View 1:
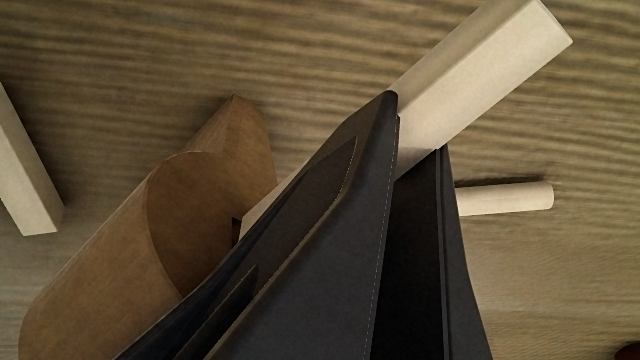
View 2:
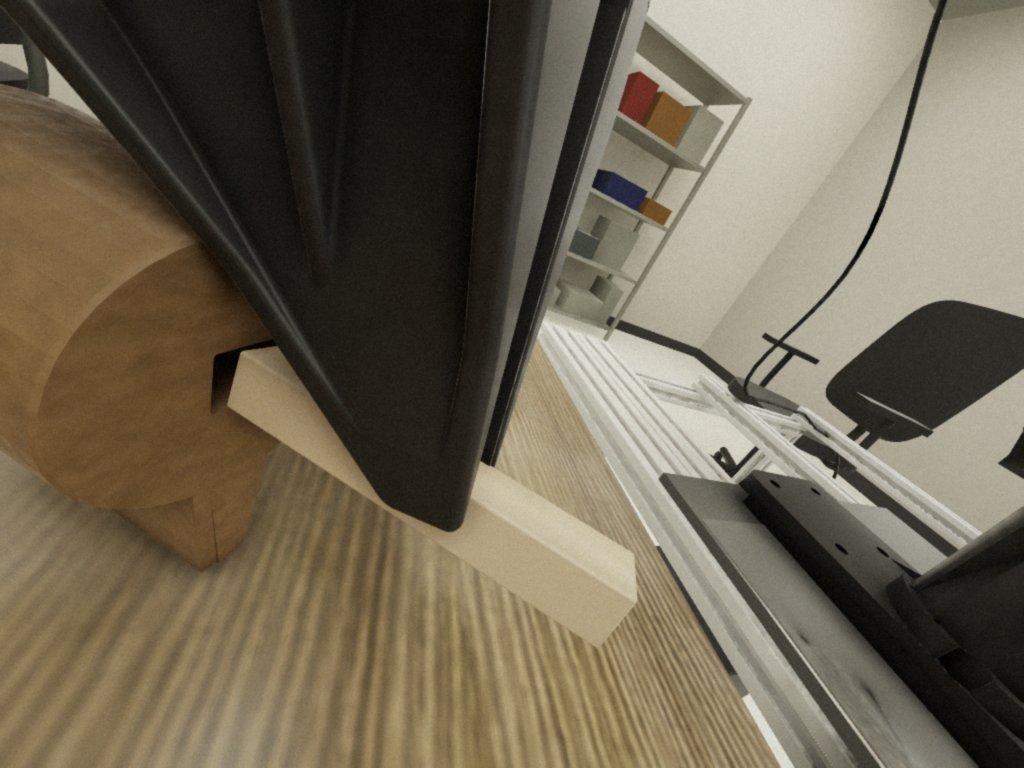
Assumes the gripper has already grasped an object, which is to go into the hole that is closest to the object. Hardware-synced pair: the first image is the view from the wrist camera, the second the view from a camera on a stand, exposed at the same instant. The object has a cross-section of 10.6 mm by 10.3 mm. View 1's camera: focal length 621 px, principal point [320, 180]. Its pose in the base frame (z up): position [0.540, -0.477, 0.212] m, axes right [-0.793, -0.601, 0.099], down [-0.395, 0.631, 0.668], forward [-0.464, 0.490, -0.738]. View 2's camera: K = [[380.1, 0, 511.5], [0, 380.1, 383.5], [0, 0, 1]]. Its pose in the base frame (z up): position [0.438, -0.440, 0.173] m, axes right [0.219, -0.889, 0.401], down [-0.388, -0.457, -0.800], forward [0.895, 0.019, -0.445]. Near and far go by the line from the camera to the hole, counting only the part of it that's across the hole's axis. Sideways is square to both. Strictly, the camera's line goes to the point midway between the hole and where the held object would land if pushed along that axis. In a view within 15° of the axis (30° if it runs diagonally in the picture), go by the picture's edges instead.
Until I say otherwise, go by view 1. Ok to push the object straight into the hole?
Not yet. Turn the object 8.3 degrees counterclockwise, as seen from its back end. Move the object 2 mm farther from the camera. Then push it straight in.
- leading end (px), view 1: [259, 246]
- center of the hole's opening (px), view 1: [254, 248]
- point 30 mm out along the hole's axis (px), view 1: [357, 159]
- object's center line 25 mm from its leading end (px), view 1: [346, 173]
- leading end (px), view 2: [260, 373]
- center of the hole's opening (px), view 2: [245, 374]
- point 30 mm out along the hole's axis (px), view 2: [391, 465]
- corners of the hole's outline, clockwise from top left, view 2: [213, 355], [279, 337], [271, 390], [210, 415]
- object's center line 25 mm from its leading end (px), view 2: [381, 449]
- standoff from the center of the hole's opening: 2 mm
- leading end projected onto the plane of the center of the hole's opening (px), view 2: [250, 366]
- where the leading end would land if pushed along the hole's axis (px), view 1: [251, 252]
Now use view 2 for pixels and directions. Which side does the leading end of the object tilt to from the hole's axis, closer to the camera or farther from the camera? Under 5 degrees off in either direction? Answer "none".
none
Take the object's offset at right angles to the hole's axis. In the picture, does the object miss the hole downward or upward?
It misses upward in the picture.
